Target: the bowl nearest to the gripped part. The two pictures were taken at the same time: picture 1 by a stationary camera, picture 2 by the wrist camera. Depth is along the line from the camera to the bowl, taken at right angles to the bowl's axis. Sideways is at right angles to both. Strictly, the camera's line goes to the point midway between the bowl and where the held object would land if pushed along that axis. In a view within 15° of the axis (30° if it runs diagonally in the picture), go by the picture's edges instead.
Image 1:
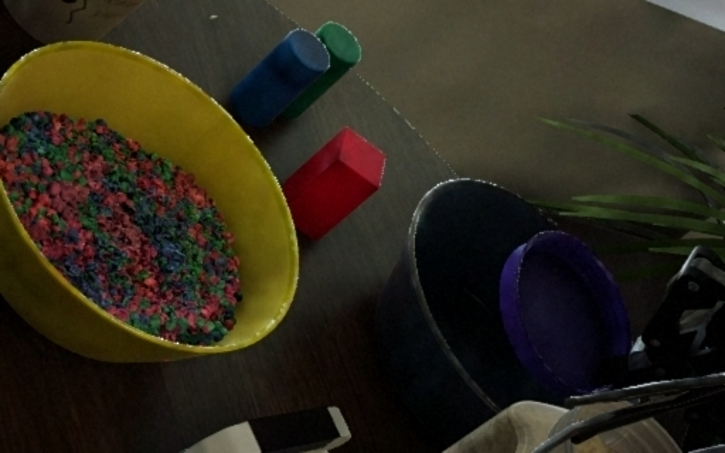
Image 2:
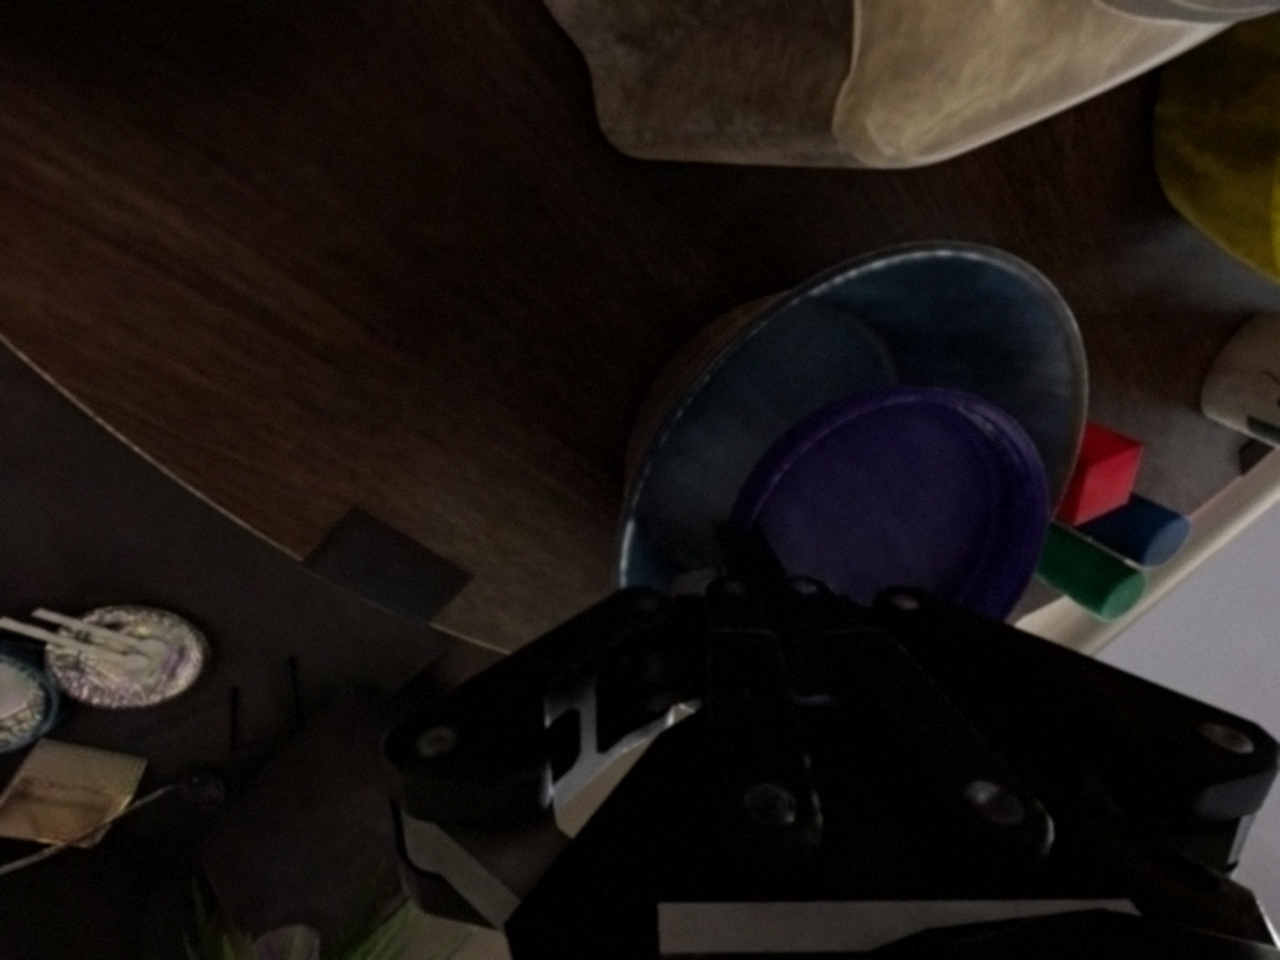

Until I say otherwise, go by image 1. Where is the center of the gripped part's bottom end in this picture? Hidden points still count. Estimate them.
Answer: (554, 321)
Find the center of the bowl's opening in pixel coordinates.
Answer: (528, 312)
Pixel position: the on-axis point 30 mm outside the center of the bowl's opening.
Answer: (565, 284)
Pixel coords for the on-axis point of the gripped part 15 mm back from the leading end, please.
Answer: (575, 312)
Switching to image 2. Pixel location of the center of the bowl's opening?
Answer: (865, 527)
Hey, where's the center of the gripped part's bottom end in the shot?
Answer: (866, 536)
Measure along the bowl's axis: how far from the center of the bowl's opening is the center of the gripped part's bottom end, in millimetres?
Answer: 12.0 mm
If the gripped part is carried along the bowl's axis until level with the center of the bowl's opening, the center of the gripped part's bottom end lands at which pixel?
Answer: (841, 516)
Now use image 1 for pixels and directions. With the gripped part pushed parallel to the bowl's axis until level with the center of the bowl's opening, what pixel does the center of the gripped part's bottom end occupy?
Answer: (539, 331)
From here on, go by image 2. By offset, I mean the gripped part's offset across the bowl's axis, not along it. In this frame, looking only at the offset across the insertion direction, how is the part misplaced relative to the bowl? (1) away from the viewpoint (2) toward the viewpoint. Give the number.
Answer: 2
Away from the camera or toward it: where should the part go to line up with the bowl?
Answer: Away from it
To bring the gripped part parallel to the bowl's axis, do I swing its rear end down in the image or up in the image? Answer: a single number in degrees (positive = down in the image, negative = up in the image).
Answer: 0
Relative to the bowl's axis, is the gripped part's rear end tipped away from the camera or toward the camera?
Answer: Toward
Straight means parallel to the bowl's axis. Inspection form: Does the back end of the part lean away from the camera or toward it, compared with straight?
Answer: The back end leans 12° toward the camera.
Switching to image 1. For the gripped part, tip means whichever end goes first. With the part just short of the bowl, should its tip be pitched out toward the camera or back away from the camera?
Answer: Out toward the camera
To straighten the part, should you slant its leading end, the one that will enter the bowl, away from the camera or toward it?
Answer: toward
